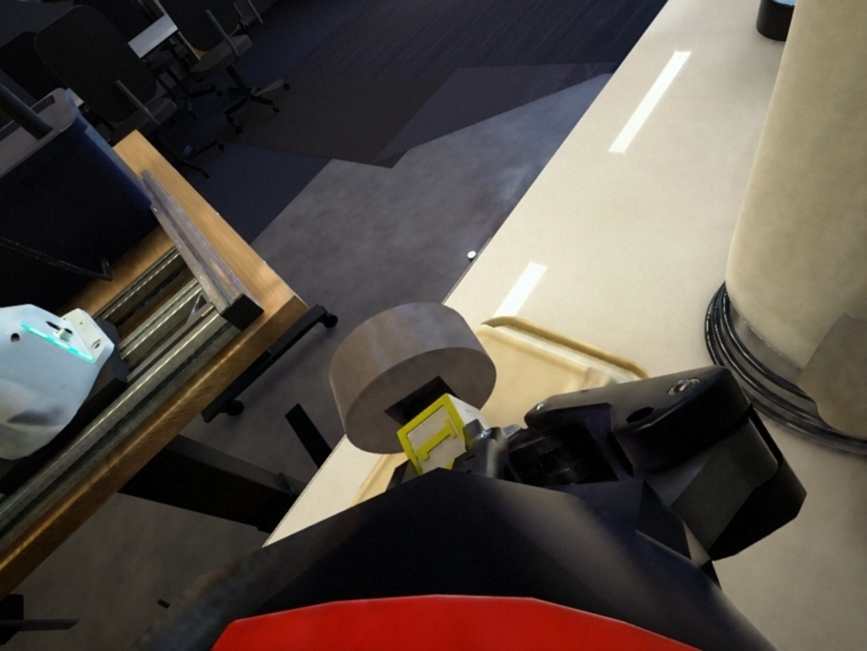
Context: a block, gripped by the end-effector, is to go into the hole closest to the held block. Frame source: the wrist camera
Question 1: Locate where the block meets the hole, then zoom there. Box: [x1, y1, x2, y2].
[330, 300, 490, 460]
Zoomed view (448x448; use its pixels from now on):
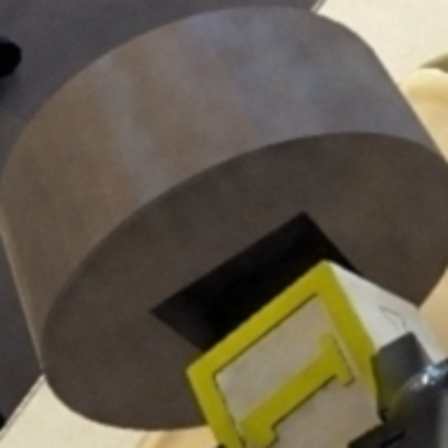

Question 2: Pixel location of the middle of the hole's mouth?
[266, 298]

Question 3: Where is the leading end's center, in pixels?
[305, 335]

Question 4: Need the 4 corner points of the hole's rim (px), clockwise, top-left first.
[147, 311], [304, 210], [371, 286], [232, 374]

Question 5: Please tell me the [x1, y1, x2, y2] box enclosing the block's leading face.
[185, 258, 415, 401]

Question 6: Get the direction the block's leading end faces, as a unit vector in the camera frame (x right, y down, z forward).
[-0.41, -0.67, 0.62]

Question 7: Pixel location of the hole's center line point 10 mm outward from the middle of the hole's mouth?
[287, 343]

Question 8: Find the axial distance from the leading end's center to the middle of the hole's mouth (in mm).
16.0

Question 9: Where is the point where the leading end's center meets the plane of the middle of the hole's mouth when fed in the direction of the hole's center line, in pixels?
[269, 260]

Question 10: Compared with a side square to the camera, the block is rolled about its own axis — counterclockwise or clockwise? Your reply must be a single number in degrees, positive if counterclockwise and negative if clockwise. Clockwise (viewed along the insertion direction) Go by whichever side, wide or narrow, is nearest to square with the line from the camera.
+21

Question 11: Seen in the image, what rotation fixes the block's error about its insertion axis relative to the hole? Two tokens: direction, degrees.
clockwise 11

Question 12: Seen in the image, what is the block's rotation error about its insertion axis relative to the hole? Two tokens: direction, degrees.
anticlockwise 11

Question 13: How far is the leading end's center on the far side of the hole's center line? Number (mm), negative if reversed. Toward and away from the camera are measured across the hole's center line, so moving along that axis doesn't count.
-10.5

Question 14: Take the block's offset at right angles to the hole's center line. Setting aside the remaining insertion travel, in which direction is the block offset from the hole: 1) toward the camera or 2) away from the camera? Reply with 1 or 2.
1

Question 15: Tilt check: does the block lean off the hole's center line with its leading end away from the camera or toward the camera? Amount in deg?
2 degrees toward
